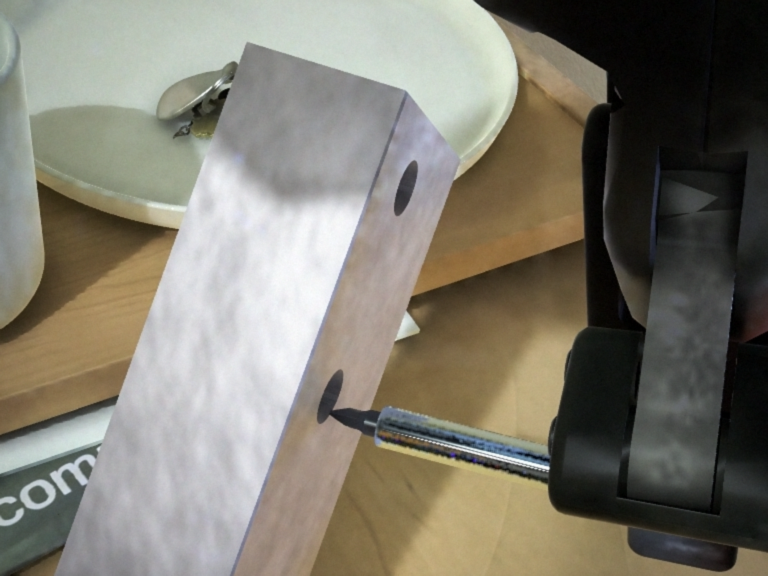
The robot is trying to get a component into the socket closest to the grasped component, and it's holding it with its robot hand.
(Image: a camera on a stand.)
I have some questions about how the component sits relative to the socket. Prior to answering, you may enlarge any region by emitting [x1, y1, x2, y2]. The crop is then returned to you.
[270, 330, 470, 530]
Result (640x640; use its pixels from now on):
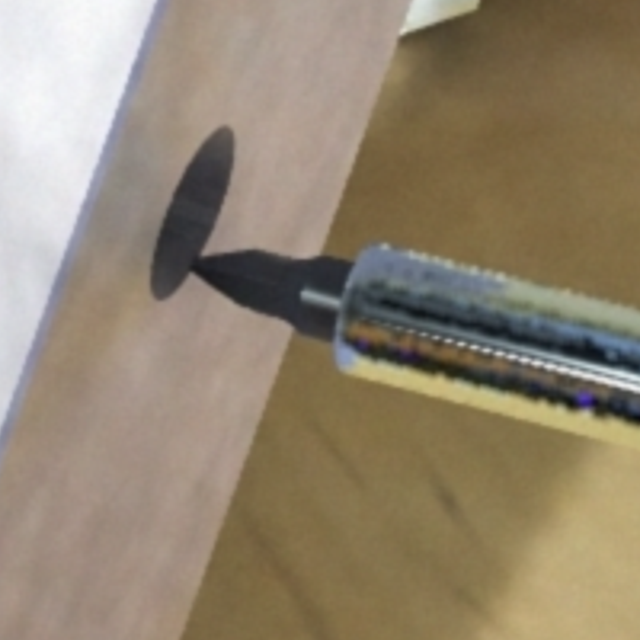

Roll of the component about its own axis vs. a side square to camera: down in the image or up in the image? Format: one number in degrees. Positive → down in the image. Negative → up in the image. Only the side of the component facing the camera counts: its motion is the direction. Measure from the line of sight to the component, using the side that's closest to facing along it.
-2

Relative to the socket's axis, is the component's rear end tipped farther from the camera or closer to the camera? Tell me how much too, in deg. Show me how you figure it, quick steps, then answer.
If it were straight, the component would be seen about 75° from end-on
It's seen about 72° from end-on
Its rear end leans 75 - 72 = 3° closer to the camera, so its leading end points farther from the camera
Answer: Closer, 3°
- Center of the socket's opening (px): (193, 213)
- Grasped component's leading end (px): (191, 264)
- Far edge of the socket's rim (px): (215, 223)
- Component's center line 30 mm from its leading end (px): (587, 365)
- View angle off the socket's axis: 75°
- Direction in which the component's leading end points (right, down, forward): [-0.94, -0.20, 0.28]
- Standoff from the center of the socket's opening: 1.4 mm
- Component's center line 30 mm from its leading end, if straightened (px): (573, 421)
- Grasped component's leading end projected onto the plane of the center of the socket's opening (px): (174, 257)
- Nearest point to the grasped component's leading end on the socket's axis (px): (210, 220)
